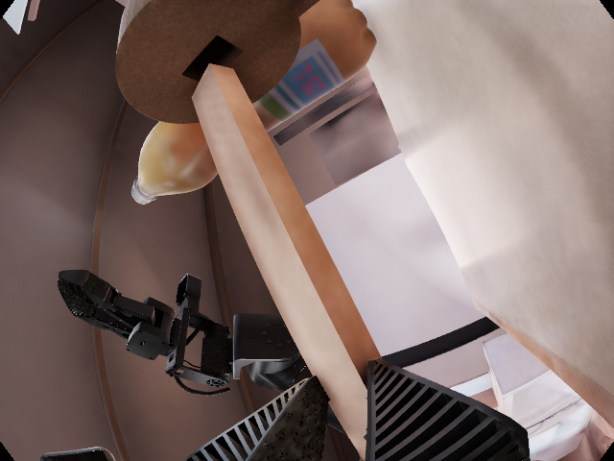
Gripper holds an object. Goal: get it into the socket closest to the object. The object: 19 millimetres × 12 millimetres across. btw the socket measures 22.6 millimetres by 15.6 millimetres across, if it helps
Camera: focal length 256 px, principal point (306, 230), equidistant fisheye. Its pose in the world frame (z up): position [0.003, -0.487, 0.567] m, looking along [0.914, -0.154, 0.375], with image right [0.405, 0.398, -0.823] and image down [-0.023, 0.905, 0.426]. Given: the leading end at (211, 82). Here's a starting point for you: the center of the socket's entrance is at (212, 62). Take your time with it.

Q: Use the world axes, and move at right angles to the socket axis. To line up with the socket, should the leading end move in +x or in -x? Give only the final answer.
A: -x
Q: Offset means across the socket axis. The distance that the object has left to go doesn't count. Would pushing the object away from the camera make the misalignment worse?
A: Yes
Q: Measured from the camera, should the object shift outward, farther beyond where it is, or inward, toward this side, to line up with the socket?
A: Inward
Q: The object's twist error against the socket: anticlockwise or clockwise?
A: The twist error is anticlockwise.
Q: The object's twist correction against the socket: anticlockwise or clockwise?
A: The twist correction is clockwise.
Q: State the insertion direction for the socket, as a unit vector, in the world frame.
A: [0.00, -1.00, 0.00]
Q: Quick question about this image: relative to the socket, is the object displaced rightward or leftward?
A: It's displaced leftward.
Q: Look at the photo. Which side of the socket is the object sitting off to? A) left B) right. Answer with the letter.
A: A
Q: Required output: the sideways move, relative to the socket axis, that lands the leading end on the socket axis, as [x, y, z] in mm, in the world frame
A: [-7.2, 0.0, -7.6]
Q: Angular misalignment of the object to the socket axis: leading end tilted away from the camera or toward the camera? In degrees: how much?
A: 2.1° away
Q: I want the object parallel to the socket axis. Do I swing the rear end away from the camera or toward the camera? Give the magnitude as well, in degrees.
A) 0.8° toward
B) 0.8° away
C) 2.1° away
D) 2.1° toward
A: C
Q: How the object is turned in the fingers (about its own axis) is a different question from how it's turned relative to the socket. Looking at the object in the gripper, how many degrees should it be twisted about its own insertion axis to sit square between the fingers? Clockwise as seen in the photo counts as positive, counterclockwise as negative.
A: 19.8°
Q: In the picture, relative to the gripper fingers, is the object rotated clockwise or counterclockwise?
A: It's rotated counterclockwise.
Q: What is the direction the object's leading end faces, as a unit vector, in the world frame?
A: [0.01, -1.00, 0.06]
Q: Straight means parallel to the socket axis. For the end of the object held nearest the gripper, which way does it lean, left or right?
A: right
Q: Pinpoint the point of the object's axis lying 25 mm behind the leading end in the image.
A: (227, 120)
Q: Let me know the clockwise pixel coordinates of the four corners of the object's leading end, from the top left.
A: (209, 63), (233, 68), (214, 100), (191, 97)
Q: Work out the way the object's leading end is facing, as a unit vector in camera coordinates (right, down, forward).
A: [-0.44, -0.88, 0.18]
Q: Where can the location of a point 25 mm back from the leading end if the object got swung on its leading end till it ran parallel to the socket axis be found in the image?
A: (225, 122)
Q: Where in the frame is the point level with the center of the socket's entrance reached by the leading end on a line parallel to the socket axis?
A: (210, 80)
